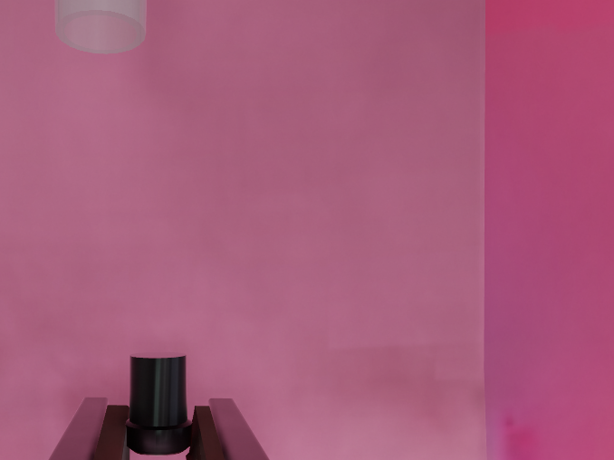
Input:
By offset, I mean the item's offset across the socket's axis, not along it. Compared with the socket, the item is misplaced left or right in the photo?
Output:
Right
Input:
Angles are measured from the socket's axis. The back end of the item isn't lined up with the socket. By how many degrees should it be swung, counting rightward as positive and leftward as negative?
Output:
-2.0°
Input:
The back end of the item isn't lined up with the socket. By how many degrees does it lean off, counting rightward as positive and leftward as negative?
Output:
+2.0°
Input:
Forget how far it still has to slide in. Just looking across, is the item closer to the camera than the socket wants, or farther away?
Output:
farther away
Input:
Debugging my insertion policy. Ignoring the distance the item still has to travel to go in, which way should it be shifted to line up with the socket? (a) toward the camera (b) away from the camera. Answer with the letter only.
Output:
a
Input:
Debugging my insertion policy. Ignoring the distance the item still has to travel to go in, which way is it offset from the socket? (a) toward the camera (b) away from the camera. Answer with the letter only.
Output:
b
